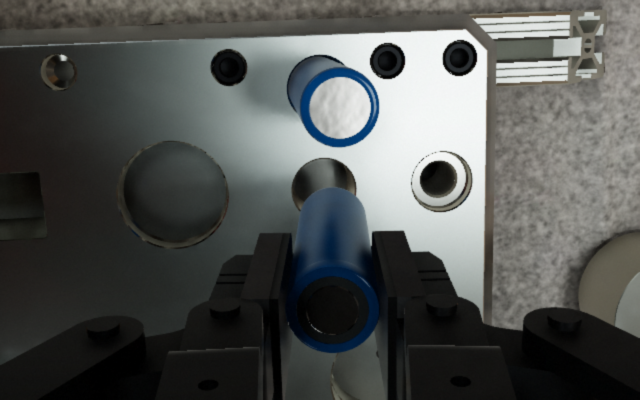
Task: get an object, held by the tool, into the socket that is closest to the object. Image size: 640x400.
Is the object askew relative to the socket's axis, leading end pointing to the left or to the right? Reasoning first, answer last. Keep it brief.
Leading end at [332, 218]
50 mm back along its center line: [332, 284]
If it were straight, that would be at [359, 278]
The difference has a component of 26.3 px to the left
At about 4.79 px/mm, that's 26.3 / 4.79 = 5.5 mm
Its rear end leans asin(5.5 / 50) = 6° that way, so its leading end points to the right
So: Right

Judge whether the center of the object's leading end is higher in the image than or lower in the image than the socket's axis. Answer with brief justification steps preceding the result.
Leading end at [332, 218], socket at [324, 189]
Gap along the axis ≈ 18.9 mm
Pushed straight in, it lands at [325, 202]
Its miss has a component of 12.8 px toward the bottom of the picture
Scale that way ≈ 3.29 px/mm
Offset = 12.8 / 3.29 = 3.9 mm
So: Lower

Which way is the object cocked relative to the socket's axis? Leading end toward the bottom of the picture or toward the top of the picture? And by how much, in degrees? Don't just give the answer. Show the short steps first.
Leading end at [332, 218]
50 mm back along its center line: [332, 284]
If it were straight, that would be at [359, 278]
The difference has a component of 5.7 px toward the bottom of the picture
At about 4.58 px/mm, that's 5.7 / 4.58 = 1.2 mm
Its rear end leans asin(1.2 / 50) = 1° that way, so its leading end points toward the top of the picture
So: 1° up
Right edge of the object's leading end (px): [366, 218]
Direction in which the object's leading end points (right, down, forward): [0.02, -0.25, 0.97]
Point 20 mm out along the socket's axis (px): [331, 205]
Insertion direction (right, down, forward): [-0.09, -0.23, 0.97]
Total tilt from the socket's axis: 6°
